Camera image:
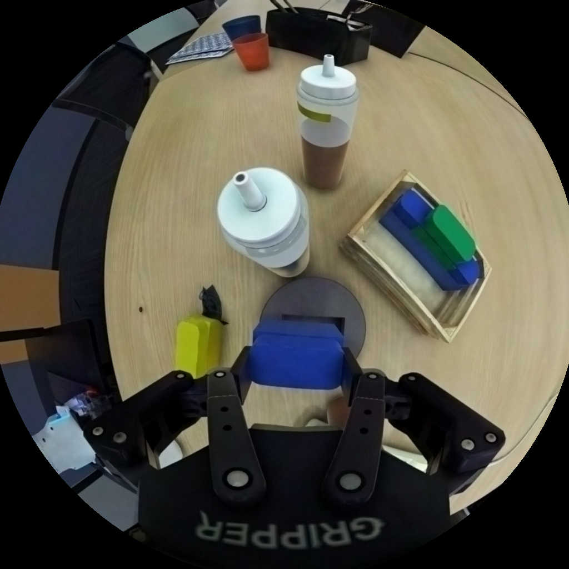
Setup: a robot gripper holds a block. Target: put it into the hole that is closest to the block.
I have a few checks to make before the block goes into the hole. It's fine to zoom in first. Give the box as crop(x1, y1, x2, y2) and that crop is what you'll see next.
crop(210, 280, 370, 440)
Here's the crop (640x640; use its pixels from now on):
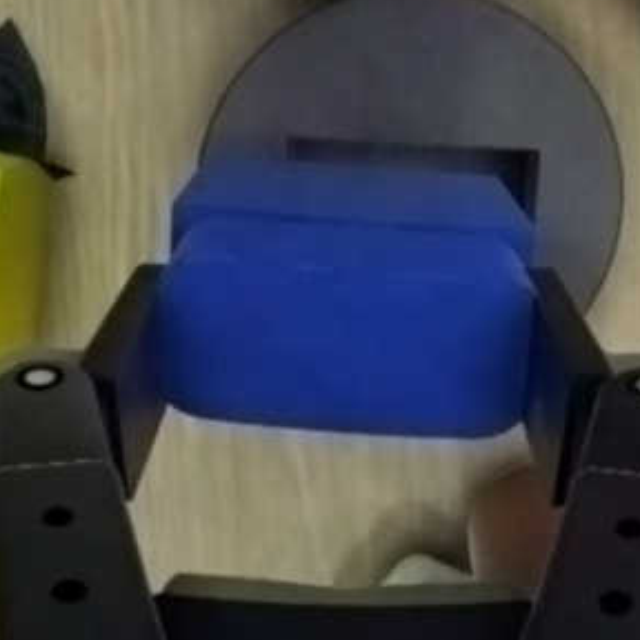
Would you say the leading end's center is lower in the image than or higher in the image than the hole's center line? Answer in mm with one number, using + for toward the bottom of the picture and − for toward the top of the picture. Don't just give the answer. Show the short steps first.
Leading end at [347, 234], hole at [410, 207]
Gap along the axis ≈ 31.1 mm
Pushed straight in, it lands at [354, 207]
Its miss has a component of 0.7 px toward the bottom of the picture
Scale that way ≈ 3.85 px/mm
Offset = 0.7 / 3.85 = 0.2 mm
=> 0.2
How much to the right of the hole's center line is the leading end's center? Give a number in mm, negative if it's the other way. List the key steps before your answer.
Leading end at [347, 234], hole at [410, 207]
Gap along the axis ≈ 31.1 mm
Pushed straight in, it lands at [354, 207]
Its miss has a component of 55.5 px to the left
Scale that way ≈ 3.95 px/mm
Offset = 55.5 / 3.95 = 14.1 mm
=> -14.1
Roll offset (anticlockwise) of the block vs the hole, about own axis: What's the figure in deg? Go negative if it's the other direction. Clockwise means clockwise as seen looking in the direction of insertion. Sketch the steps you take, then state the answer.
Across its leading end, its midline runs from [204, 221] to [489, 243]
Matched to the hole, that would run from [203, 224] to [490, 240]
So it's rolled about 1° clockwise
=> -1
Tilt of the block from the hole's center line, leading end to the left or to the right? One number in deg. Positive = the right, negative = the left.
-4
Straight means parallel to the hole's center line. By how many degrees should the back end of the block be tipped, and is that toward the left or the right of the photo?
4°, toward the left.
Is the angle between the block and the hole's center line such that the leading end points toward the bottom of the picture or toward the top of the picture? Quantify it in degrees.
Up, 5°
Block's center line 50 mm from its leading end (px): [348, 332]
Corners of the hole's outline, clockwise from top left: [288, 135], [540, 150], [528, 274], [280, 258]
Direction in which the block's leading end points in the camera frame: [0.06, -0.06, 1.00]
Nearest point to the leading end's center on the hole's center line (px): [412, 234]
